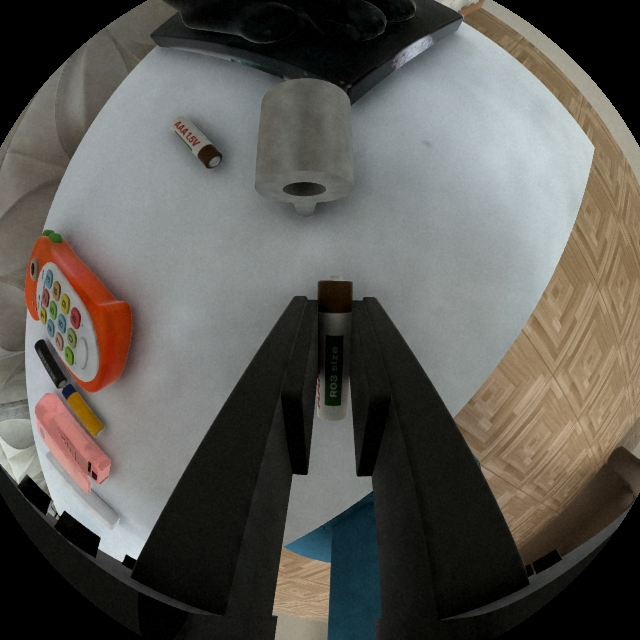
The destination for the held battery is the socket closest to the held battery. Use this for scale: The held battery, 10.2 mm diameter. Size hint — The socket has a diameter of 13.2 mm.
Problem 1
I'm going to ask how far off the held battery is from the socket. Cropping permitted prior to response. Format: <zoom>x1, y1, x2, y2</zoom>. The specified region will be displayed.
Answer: <zoom>200, 150, 520, 470</zoom>
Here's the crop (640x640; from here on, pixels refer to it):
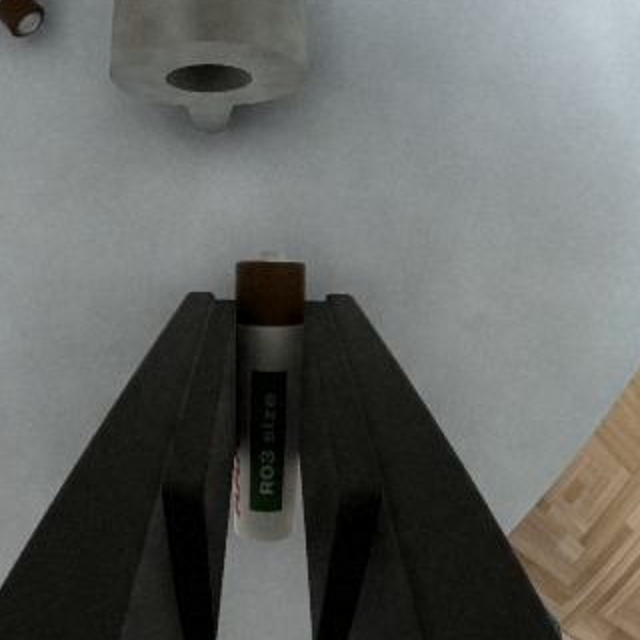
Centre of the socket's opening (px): (209, 79)
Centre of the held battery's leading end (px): (270, 251)
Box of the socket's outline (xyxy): [165, 64, 252, 92]
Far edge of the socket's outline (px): (211, 92)
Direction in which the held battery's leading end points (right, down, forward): [0.01, -0.98, -0.19]
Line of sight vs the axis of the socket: 70.4 degrees
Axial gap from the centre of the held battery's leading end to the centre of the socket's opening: 26.8 mm
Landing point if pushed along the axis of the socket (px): (269, 71)
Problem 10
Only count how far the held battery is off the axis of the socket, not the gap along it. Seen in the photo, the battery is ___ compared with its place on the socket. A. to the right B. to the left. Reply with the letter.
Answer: A
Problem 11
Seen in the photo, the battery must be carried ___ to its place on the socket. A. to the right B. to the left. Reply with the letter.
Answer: B
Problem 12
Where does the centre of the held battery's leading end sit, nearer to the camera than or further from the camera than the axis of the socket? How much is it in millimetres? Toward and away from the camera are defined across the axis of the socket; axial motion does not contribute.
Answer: Nearer, 3.5 mm
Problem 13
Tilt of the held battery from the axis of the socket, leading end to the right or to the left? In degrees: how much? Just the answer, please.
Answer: Right, 0.5 degrees
